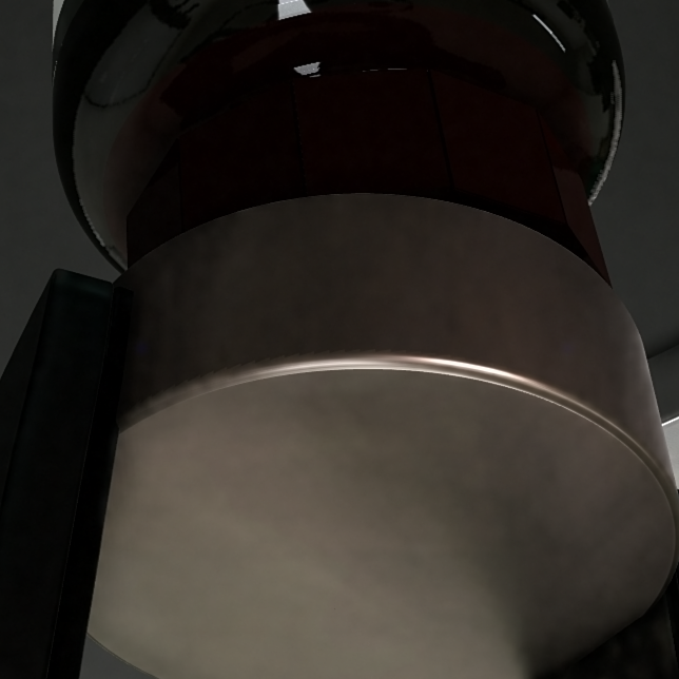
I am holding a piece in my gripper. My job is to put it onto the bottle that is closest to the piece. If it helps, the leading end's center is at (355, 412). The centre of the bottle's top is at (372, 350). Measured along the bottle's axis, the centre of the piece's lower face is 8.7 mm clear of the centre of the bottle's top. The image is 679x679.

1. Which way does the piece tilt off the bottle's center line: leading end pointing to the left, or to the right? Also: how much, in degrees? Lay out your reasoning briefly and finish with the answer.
Leading end at (355, 412)
10 mm back along its center line: (357, 497)
If it were straight, that would be at (367, 505)
The difference has a component of 9.3 px to the left
At about 11.09 px/mm, that's 9.3 / 11.09 = 0.8 mm
Its tail end leans asin(0.8 / 10) = 5° that way, so its leading end points to the right
Answer: Right, 5°
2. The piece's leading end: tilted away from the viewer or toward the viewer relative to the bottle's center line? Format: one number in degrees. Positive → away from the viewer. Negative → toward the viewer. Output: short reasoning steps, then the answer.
Leading end at (355, 412)
10 mm back along its center line: (357, 497)
If it were straight, that would be at (367, 505)
The difference has a component of 7.5 px toward the viewer
At about 5.15 px/mm, that's 7.5 / 5.15 = 1.5 mm
Its tail end leans asin(1.5 / 10) = 9° that way, so its leading end points away from the viewer
Answer: 9
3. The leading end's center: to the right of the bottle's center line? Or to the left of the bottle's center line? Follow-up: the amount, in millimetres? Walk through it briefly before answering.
Leading end at (355, 412), bottle at (372, 350)
Gap along the axis ≈ 8.7 mm
Pushed straight on, it lands at (345, 337)
Its miss has a component of 25.2 px to the left
Scale that way ≈ 10.06 px/mm
Offset = 25.2 / 10.06 = 2.5 mm
Answer: Left, 2.5 mm
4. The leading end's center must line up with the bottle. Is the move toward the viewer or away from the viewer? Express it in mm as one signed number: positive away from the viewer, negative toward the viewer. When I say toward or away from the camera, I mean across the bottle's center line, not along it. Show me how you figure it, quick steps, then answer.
Leading end at (355, 412), bottle at (372, 350)
Gap along the axis ≈ 8.7 mm
Pushed straight on, it lands at (345, 337)
Its miss has a component of 16.6 px toward the viewer
Scale that way ≈ 5.7 px/mm
Offset = 16.6 / 5.7 = 2.9 mm
Answer: 2.9
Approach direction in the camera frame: [-0.10, -0.84, 0.54]
